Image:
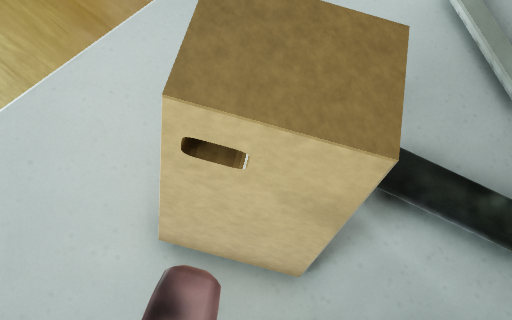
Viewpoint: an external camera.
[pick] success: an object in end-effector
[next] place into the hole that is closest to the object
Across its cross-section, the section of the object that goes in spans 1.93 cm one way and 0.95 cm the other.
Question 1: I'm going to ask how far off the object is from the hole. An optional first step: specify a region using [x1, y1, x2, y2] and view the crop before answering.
[120, 60, 380, 320]
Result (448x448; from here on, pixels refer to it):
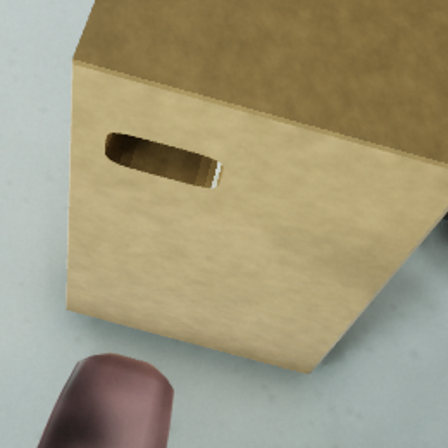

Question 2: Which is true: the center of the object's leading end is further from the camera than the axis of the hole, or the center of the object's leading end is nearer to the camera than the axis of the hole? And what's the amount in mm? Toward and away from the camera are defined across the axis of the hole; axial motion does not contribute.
further, 5 mm

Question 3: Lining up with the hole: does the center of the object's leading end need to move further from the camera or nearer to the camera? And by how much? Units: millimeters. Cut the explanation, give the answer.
nearer, 5 mm

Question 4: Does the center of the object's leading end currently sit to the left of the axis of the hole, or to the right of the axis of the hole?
right
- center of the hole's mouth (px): (163, 161)
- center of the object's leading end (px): (128, 362)
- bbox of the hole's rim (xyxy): [105, 132, 223, 188]
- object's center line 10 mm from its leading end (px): (110, 424)
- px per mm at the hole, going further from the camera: 2.9
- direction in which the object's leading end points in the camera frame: [0.21, -0.83, 0.52]
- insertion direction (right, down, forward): [0.21, -0.83, 0.51]
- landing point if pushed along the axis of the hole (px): (180, 180)
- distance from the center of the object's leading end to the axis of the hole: 6 mm
